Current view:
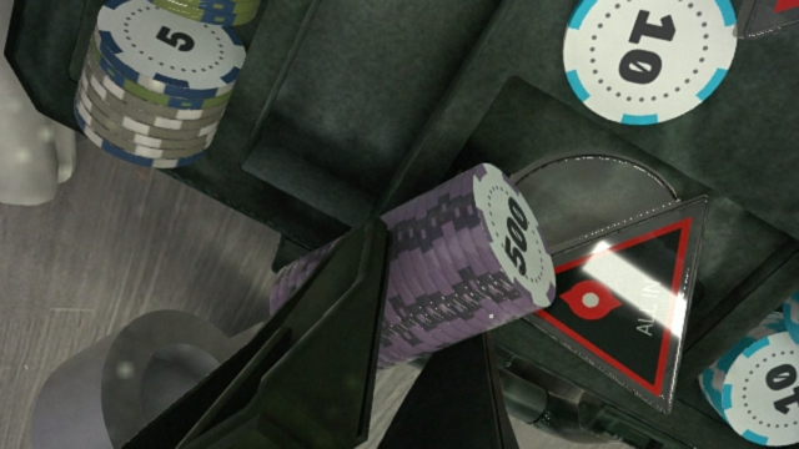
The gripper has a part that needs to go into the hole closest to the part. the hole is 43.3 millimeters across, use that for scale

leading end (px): (318, 324)
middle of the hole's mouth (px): (192, 404)
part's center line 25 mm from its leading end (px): (385, 293)
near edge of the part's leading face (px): (278, 343)
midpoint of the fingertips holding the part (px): (388, 302)
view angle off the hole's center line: 45 deg
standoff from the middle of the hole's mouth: 65 mm
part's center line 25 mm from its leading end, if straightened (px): (385, 290)
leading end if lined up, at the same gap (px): (338, 333)
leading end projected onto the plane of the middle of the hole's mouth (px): (170, 398)
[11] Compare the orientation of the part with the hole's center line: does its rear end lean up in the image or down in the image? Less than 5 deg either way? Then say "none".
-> none
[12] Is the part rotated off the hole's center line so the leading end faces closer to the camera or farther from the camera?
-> farther
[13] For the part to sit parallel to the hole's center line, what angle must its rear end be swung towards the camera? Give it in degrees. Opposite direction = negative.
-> -3
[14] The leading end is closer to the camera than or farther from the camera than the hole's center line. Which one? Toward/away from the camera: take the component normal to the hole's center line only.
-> closer
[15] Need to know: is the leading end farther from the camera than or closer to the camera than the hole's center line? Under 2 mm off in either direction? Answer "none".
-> closer
